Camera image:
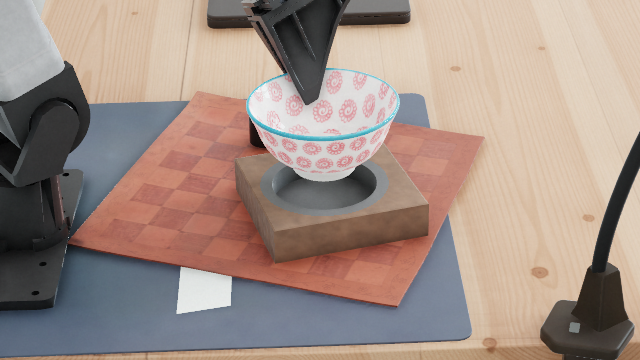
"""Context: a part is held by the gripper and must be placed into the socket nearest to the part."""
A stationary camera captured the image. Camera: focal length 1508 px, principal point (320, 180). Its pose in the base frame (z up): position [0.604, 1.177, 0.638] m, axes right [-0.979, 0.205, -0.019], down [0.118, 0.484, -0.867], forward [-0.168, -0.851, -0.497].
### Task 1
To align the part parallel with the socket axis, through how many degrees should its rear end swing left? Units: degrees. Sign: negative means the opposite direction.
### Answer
0
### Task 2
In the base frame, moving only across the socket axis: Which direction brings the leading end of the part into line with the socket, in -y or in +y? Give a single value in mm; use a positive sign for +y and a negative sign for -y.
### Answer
-1.5
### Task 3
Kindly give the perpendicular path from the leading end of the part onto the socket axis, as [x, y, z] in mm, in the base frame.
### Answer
[0.0, -1.5, 0.0]
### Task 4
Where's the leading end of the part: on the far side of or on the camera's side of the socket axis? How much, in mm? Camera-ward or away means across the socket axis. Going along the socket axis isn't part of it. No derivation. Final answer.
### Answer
camera's side, 1.4 mm
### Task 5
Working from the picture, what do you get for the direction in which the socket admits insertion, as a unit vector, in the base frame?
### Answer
[0.00, 0.00, -1.00]
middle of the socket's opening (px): (324, 182)
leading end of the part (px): (324, 166)
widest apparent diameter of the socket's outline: 105 px
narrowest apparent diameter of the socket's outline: 52 px
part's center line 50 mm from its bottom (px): (322, 110)
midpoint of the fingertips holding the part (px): (311, 101)
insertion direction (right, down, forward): [0.02, 0.87, 0.50]
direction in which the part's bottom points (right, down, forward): [0.03, 0.87, 0.50]
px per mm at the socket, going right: 1.2
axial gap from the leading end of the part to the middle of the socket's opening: 15.9 mm
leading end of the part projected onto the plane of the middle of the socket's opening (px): (324, 183)
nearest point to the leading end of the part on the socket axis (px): (324, 165)
